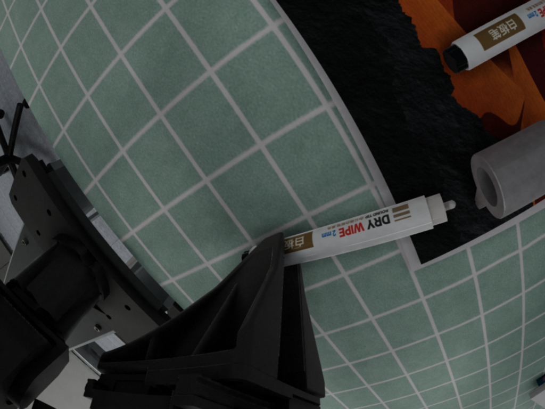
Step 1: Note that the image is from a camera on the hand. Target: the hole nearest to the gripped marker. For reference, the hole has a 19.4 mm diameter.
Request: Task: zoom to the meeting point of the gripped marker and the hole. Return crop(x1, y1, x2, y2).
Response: crop(315, 80, 545, 310)
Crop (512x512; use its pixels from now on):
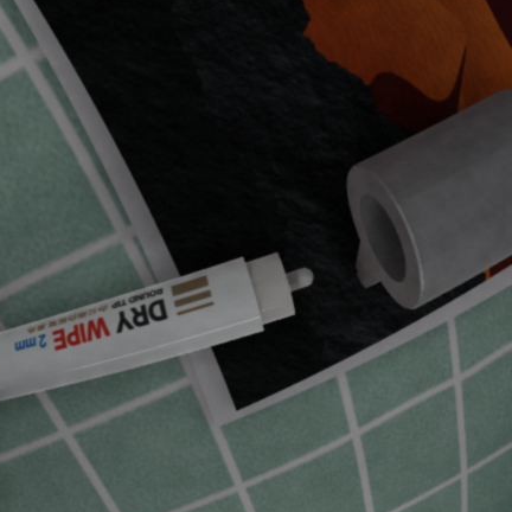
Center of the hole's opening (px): (382, 238)
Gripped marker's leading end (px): (312, 274)
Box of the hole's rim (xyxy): [360, 193, 405, 282]
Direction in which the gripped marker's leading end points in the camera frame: [0.83, -0.29, -0.48]
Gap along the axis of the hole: 17.5 mm
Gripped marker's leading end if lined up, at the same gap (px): (312, 272)
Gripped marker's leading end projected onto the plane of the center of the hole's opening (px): (382, 239)
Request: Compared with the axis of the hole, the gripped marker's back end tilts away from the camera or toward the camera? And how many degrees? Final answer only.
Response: Away, 6°
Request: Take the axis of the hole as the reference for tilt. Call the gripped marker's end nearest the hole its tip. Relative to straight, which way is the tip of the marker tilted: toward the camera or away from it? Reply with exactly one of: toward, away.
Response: toward
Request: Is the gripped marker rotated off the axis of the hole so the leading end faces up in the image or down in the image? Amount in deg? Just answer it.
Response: Down, 7°
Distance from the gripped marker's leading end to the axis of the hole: 0.4 mm
